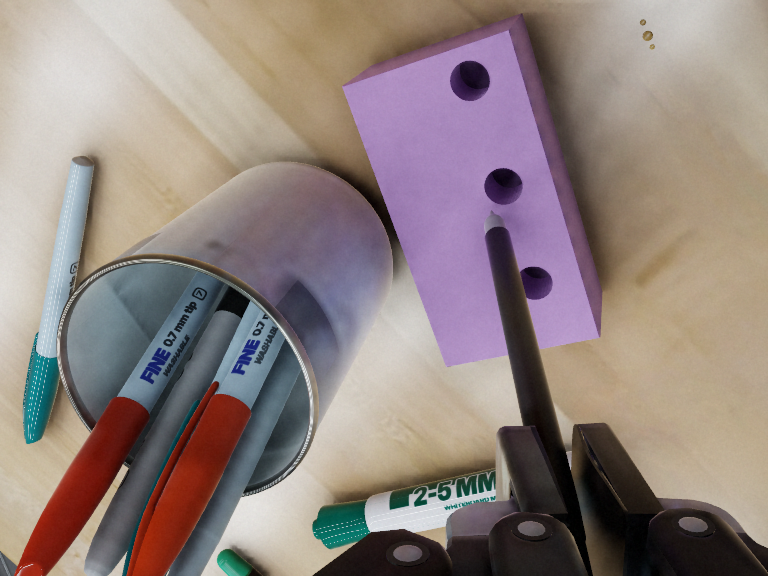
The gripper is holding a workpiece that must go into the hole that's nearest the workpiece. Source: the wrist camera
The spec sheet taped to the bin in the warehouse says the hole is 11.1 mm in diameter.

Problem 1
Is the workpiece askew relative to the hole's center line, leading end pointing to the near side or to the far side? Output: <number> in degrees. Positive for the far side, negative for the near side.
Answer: -4

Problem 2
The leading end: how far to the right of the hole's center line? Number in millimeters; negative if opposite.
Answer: -0.6

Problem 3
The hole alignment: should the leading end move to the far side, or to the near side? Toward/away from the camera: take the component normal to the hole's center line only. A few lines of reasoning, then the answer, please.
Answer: Leading end at (491, 211), hole at (503, 186)
Gap along the axis ≈ 0.7 mm
Pushed straight in, it lands at (491, 210)
Its miss has a component of 26.3 px to the far side
Scale that way ≈ 3.25 px/mm
Offset = 26.3 / 3.25 = 8.1 mm
Final answer: near side

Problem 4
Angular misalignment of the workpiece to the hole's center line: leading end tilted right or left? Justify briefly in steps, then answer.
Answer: Leading end at (491, 211)
50 mm back along its center line: (514, 312)
If it were straight, that would be at (463, 281)
The difference has a component of 59.9 px right
At about 4.15 px/mm, that's 59.9 / 4.15 = 14.4 mm
Its tail end leans asin(14.4 / 50) = 17° that way, so its leading end points left
Final answer: left
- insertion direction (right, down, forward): [0.25, -0.42, 0.87]
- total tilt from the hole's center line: 17 degrees
